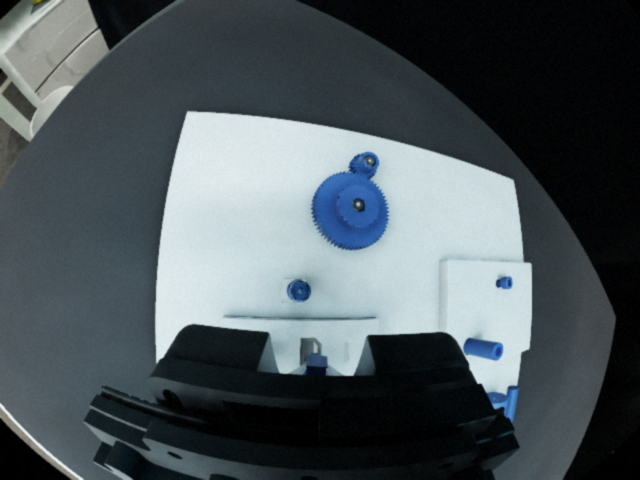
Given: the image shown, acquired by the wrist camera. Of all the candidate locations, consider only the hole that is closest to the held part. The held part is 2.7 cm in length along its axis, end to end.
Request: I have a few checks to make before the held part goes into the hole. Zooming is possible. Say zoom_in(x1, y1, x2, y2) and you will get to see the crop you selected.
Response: zoom_in(270, 310, 370, 410)
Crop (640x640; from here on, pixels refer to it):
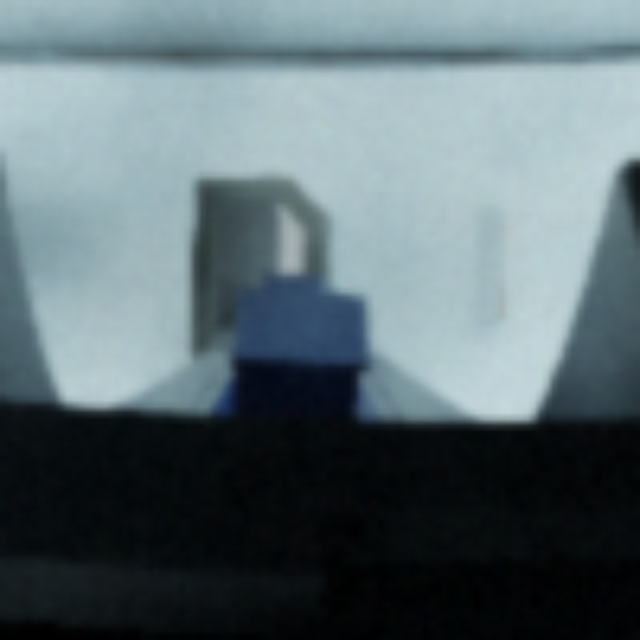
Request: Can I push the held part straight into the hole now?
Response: Not yet. Swing the held part's back end 15° right and 7° up in the image, pivoting on its leading end. Shift the held part 0.36 cm up in the image. Then slide it straight in.
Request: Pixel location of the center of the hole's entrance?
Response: (260, 280)
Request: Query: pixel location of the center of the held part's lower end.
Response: (298, 346)
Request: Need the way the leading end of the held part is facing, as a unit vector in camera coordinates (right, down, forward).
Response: [0.00, 0.05, 1.00]
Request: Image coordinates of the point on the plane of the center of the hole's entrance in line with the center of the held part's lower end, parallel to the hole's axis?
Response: (265, 310)
